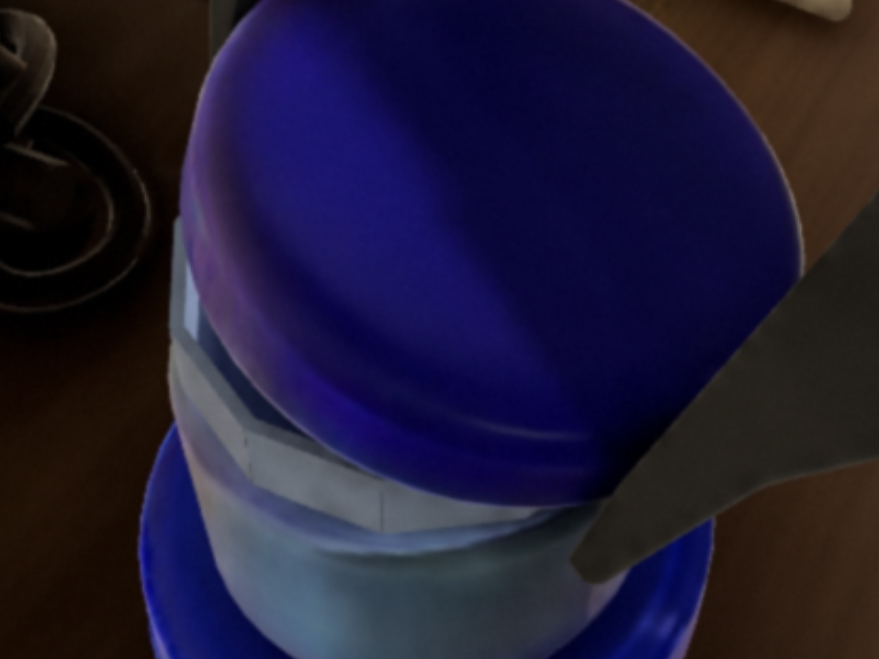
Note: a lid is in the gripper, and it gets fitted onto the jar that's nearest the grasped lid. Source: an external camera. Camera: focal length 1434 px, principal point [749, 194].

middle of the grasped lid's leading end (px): [492, 245]
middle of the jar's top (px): [436, 257]
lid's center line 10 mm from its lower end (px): [522, 186]
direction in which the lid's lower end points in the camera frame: [-0.41, 0.59, 0.70]
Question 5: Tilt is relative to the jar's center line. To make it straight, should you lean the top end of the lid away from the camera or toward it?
away
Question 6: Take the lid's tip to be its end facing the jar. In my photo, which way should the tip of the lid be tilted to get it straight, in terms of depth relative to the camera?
Toward the camera
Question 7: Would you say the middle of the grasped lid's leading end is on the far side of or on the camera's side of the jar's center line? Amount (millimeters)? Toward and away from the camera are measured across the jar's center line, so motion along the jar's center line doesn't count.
camera's side, 5.1 mm
